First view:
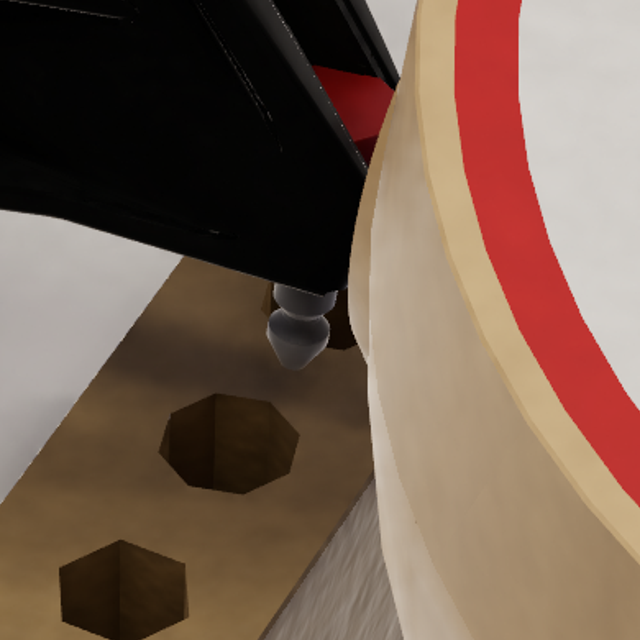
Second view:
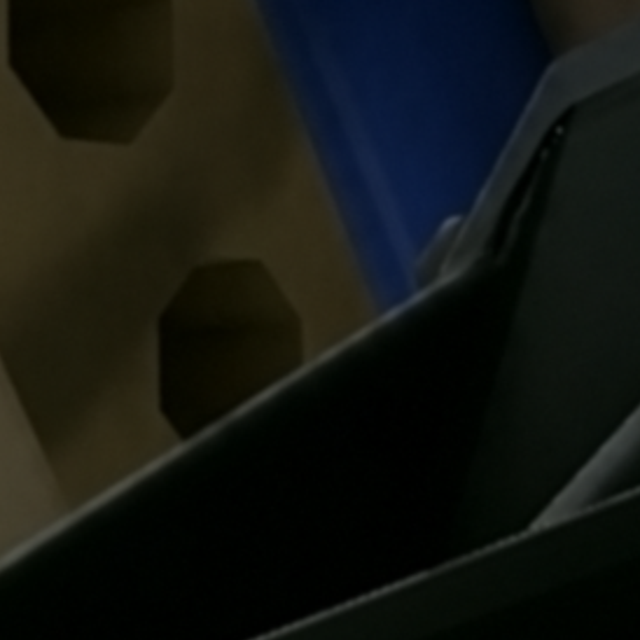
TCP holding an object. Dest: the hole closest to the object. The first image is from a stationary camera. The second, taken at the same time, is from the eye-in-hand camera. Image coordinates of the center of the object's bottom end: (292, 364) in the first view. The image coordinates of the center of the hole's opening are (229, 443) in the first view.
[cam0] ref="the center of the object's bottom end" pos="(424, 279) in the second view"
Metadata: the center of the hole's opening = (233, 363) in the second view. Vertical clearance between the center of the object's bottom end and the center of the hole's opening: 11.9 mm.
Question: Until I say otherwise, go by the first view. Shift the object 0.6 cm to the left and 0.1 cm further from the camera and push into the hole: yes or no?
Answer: No. Swing the object's rear end 7° to the left and 8° nearer to the camera, pivoting on its leading end. Then make that move, and push it straight in.

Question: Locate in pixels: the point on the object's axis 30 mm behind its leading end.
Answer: (337, 113)

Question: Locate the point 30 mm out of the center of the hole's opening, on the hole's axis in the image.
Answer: (235, 222)

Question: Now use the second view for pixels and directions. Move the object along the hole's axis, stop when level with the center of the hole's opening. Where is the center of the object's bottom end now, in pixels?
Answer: (273, 292)

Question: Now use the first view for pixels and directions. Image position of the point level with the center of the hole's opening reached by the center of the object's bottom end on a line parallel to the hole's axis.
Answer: (289, 450)

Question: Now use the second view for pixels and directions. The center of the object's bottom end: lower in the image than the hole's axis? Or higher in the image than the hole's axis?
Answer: Higher

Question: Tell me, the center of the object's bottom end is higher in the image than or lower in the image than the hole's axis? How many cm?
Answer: Higher, 0.4 cm

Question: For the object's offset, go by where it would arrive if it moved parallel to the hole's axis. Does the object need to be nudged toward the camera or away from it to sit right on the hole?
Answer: Toward it

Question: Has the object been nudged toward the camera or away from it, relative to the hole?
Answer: Away from it
